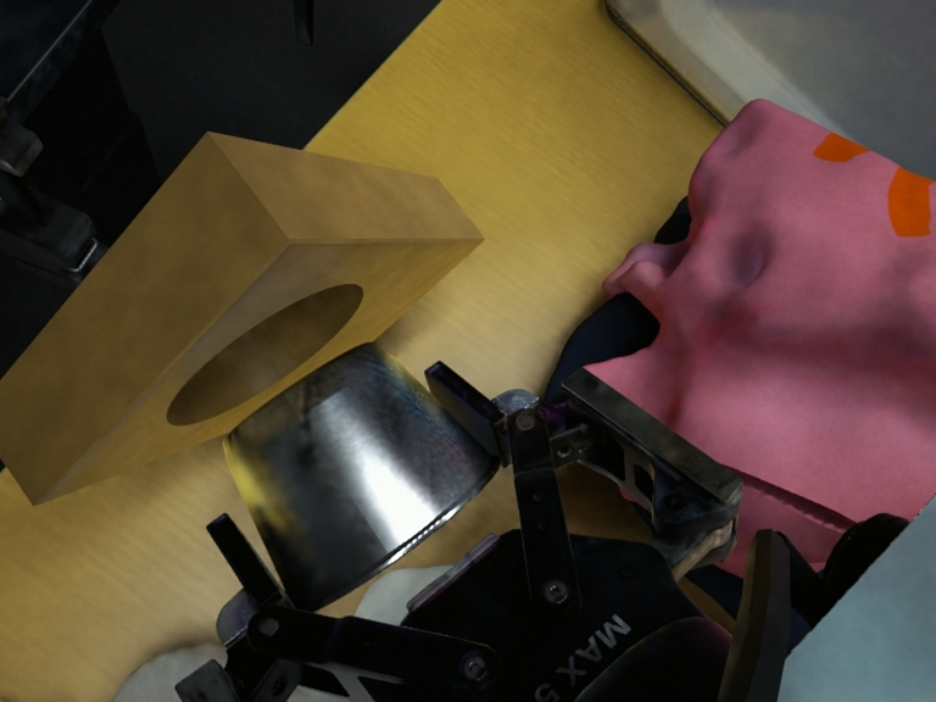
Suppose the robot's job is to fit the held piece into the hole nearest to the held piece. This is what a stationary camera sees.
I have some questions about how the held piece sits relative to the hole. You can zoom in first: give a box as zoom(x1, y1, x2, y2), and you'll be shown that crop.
zoom(70, 210, 460, 600)
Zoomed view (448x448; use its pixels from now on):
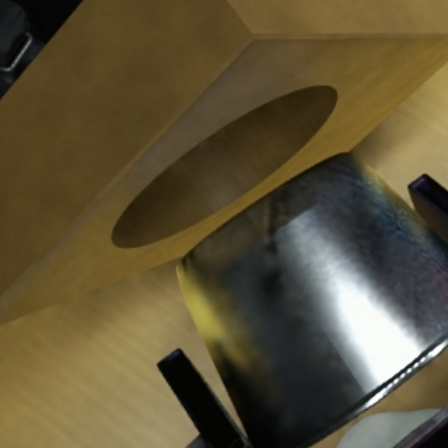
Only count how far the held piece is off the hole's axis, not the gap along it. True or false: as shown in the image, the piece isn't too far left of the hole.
True
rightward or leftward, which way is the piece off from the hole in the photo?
rightward
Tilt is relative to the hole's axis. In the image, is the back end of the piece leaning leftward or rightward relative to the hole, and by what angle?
Leftward, 2°
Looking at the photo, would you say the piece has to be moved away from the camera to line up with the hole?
No
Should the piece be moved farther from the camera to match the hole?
No
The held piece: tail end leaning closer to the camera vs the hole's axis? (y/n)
No
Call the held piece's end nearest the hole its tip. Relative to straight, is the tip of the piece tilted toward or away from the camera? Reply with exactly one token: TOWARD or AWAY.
TOWARD
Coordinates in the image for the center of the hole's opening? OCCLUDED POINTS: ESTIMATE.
(231, 168)
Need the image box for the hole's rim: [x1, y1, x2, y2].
[111, 85, 337, 248]
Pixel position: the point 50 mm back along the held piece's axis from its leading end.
(366, 354)
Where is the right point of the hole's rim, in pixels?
(337, 94)
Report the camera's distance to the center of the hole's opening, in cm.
22.7 cm
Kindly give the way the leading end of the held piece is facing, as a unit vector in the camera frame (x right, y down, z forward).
[-0.57, -0.82, 0.00]
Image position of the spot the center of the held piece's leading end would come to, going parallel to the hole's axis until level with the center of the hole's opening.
(242, 178)
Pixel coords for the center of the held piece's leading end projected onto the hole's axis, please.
(254, 198)
